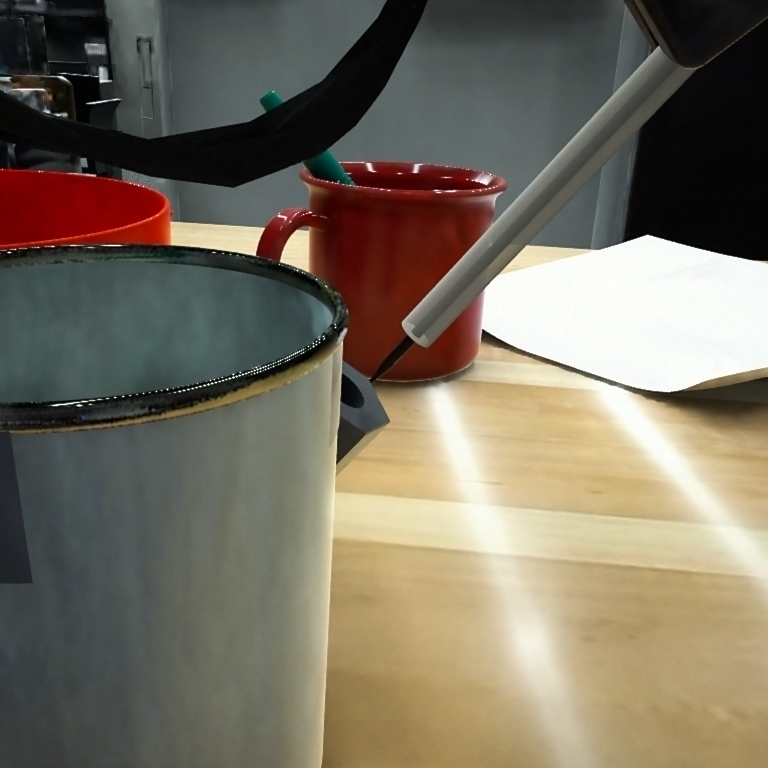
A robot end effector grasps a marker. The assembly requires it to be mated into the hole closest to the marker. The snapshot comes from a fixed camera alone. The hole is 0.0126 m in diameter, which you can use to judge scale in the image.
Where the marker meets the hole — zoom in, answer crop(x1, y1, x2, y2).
crop(300, 310, 470, 480)
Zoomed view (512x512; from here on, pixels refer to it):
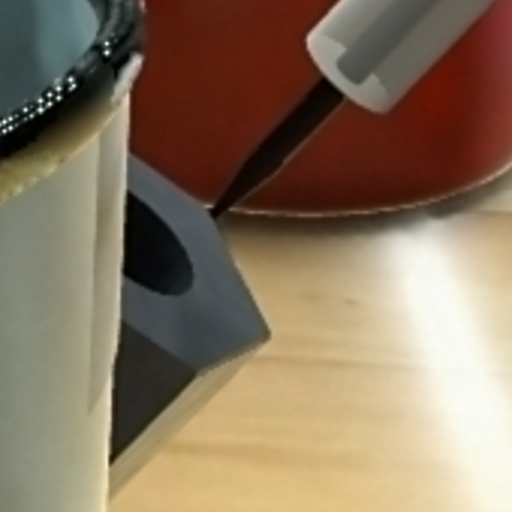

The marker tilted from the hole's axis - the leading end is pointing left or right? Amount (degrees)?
0°

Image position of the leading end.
(212,216)

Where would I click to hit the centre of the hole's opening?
(130,235)

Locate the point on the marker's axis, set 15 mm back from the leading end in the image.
(339,82)

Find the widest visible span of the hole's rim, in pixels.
162 px

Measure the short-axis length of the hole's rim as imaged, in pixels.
69 px

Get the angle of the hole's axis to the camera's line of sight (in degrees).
65°

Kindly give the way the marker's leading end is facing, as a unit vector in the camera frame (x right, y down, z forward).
[-0.64, 0.66, 0.39]

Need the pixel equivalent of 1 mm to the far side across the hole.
5.5

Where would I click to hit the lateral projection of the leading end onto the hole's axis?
(175,187)

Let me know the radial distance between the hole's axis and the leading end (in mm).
4 mm
